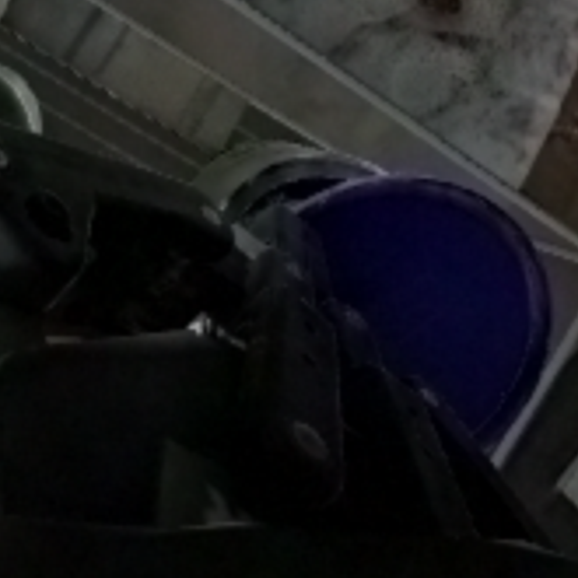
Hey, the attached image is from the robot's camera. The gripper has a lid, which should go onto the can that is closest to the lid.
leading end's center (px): [383, 338]
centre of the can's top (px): [320, 280]
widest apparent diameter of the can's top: 253 px
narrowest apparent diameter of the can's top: 232 px
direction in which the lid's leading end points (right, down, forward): [-0.24, -0.25, 0.94]
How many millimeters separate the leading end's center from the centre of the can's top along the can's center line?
Unclear at this size: about 49 to 77 mm. A closer look would help.
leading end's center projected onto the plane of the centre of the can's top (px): [298, 273]
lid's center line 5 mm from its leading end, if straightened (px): [391, 344]
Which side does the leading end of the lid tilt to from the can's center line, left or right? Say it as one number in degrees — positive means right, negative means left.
+7
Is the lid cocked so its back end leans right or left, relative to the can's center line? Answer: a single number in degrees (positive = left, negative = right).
+7
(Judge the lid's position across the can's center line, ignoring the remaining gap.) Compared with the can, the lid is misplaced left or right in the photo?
Left
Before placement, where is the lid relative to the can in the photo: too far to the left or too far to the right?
It's too far to the left.
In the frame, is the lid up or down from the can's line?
It's up from the line in the frame.
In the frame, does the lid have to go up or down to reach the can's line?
It has to go down in the frame.
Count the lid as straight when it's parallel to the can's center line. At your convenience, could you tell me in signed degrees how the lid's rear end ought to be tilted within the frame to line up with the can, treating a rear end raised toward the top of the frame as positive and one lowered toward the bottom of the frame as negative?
+6°
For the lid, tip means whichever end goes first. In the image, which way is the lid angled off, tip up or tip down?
Tip up
